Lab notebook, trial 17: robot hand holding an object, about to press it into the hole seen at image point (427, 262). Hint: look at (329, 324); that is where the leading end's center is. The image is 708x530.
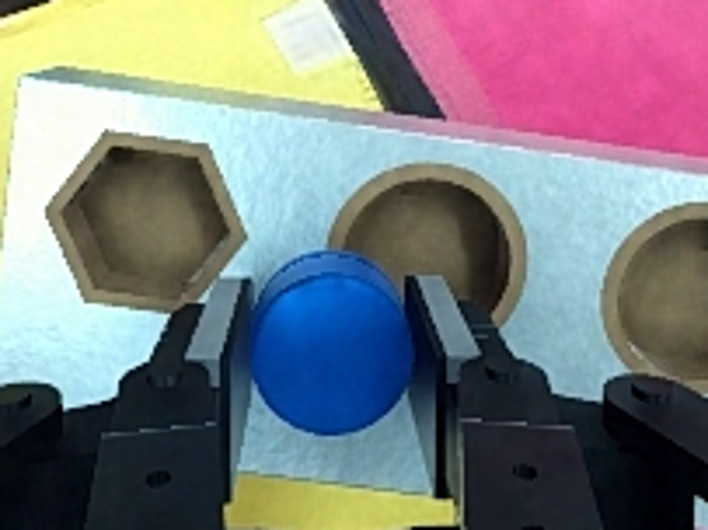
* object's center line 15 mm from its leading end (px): (330, 353)
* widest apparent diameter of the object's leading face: 153 px
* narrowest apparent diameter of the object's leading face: 150 px
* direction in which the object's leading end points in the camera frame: [-0.03, -0.02, 1.00]
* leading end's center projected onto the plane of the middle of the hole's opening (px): (329, 314)
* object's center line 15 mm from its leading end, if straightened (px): (329, 359)
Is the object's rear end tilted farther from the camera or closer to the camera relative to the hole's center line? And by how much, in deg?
closer, 4°
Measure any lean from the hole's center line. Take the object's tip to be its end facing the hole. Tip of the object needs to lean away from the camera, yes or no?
No
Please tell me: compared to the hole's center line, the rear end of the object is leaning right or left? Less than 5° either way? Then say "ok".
ok
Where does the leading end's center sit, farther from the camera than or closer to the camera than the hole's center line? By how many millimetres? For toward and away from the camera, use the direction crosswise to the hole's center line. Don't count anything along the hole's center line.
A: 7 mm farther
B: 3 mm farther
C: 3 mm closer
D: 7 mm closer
A
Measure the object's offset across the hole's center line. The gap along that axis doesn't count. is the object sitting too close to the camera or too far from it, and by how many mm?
too far from the camera, 7 mm
